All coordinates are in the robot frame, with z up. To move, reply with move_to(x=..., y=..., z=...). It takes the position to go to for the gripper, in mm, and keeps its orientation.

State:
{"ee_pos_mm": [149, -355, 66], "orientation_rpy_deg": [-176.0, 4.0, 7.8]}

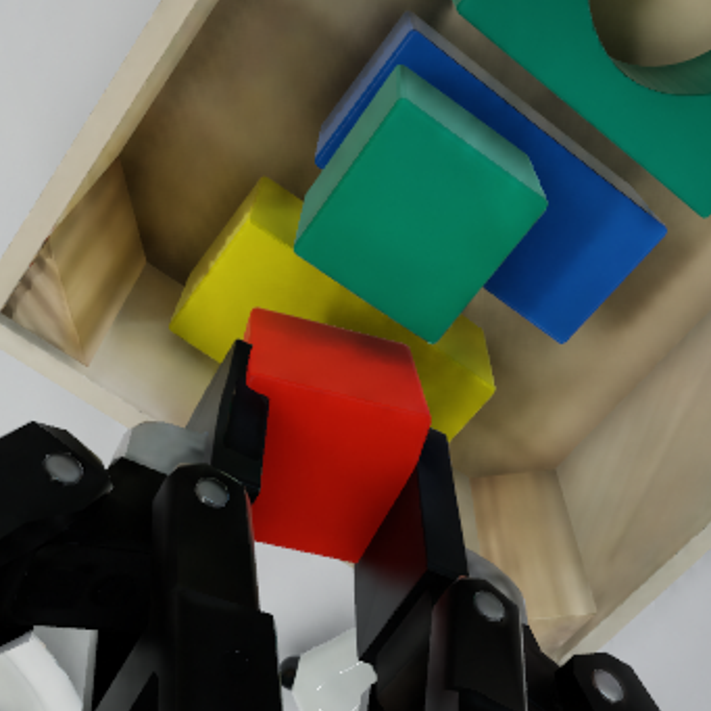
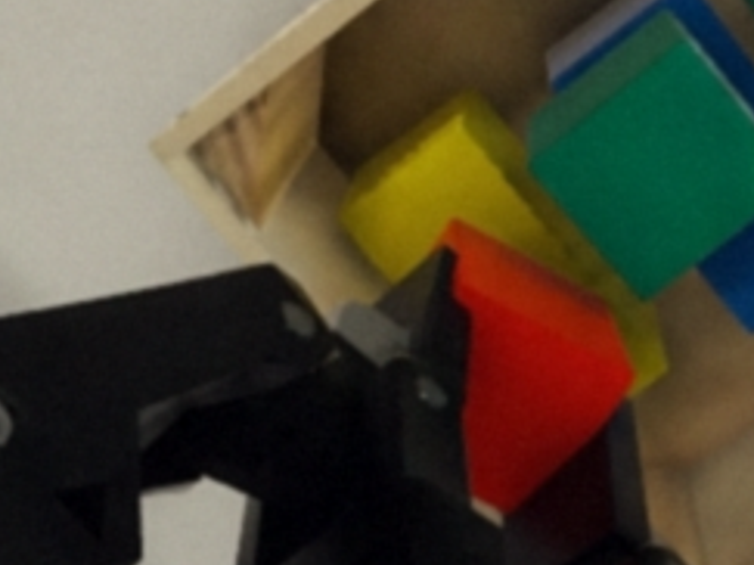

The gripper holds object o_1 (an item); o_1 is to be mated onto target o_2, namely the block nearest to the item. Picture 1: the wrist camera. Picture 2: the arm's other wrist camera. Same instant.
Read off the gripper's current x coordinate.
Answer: 149 mm

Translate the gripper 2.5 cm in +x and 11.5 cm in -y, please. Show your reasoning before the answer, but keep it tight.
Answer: Now at [149, -355, 66]
Move by [25, -115, 0]
x: 149 + 25 = 174
y: -355 - 115 = -470
z: 66 + 0 = 66
=> move_to(x=174, y=-470, z=66)

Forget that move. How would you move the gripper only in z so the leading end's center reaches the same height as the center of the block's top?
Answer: move_to(x=149, y=-355, z=48)
